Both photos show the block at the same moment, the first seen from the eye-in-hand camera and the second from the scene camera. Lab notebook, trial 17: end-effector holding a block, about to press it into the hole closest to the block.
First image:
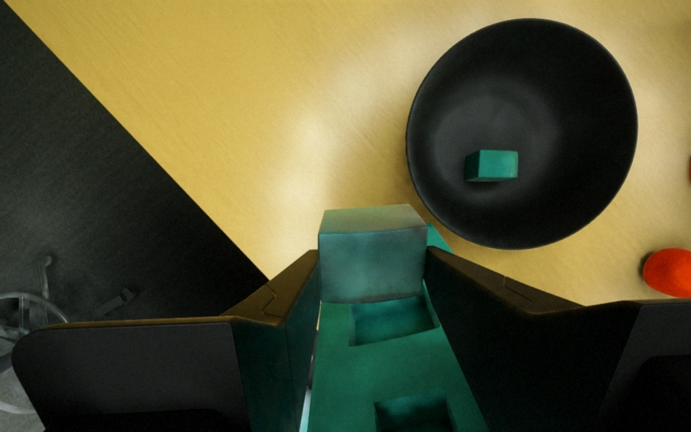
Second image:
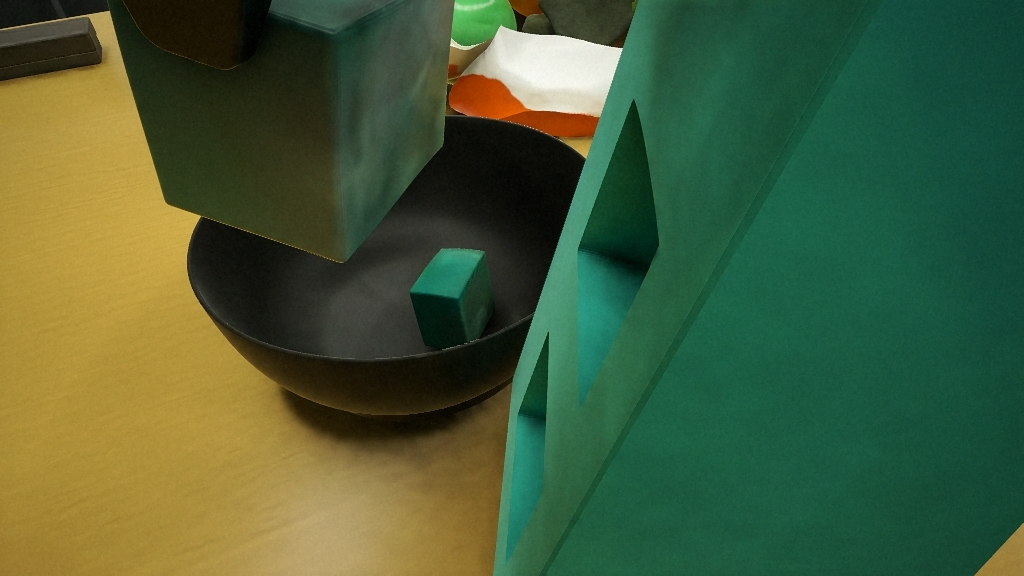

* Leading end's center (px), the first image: x=368, y=281
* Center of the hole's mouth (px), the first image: x=389, y=311
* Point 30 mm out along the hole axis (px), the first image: x=378, y=264
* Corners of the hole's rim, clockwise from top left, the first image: x=347, y=297, x=422, y=282, x=443, y=329, x=348, y=347
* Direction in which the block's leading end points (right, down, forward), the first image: [0.04, 0.95, 0.31]
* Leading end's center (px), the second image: x=413, y=106
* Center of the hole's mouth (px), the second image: x=607, y=247
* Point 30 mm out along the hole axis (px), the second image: x=438, y=211
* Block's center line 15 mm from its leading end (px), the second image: x=315, y=78
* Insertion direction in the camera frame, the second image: [0.98, 0.20, 0.08]
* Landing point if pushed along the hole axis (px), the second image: x=653, y=162
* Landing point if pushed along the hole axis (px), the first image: x=384, y=343

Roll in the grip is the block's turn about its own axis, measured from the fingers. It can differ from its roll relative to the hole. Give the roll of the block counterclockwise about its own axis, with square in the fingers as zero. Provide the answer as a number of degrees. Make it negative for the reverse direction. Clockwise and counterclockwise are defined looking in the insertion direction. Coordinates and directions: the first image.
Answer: -1

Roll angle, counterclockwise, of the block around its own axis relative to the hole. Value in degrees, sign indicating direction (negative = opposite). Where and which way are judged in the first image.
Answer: 1

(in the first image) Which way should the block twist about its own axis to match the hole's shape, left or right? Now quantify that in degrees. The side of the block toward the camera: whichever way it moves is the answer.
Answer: Left, 1°

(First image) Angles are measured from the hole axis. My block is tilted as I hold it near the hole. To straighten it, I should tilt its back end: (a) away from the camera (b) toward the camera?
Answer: b

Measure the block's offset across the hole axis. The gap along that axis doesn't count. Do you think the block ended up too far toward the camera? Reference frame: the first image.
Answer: Yes

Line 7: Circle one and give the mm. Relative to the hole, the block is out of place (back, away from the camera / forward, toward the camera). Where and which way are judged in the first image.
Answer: Forward, toward the camera, 21.1 mm

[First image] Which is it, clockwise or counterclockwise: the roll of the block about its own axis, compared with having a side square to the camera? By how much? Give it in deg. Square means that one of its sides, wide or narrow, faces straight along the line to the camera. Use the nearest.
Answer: Counterclockwise, 5°

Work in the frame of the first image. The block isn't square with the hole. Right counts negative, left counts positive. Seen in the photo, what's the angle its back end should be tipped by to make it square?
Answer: 12°

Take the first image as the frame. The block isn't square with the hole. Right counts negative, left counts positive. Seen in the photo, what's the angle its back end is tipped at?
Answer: -12°
